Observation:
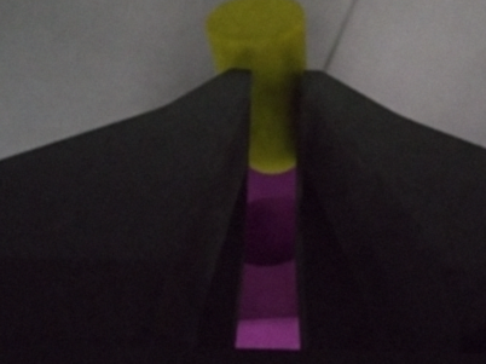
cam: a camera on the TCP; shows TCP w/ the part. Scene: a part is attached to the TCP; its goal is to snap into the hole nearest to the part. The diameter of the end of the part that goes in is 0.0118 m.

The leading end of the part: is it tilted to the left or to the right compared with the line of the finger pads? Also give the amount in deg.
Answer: right, 9°
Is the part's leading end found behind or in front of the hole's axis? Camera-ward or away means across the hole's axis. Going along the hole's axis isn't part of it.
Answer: in front
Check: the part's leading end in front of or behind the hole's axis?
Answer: in front
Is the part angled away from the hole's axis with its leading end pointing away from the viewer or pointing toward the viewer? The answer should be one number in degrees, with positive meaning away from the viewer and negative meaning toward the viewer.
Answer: -1
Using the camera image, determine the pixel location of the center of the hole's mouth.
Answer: [270, 229]
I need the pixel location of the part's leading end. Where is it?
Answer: [276, 165]
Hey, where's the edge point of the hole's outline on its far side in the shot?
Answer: [265, 197]
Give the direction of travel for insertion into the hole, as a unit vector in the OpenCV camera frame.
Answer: [0.10, 0.81, 0.58]
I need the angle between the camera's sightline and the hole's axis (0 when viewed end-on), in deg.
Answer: 47°
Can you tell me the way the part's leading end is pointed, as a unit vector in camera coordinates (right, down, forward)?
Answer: [0.09, 0.82, 0.57]
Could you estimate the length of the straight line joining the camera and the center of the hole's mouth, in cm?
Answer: 14.4 cm
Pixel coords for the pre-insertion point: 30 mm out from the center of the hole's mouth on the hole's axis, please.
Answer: [244, 80]
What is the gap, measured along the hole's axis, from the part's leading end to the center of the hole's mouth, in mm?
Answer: 19.9 mm
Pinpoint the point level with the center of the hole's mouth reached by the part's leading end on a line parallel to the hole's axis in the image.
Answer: [291, 261]
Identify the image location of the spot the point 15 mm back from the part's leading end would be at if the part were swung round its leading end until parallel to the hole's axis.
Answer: [262, 79]
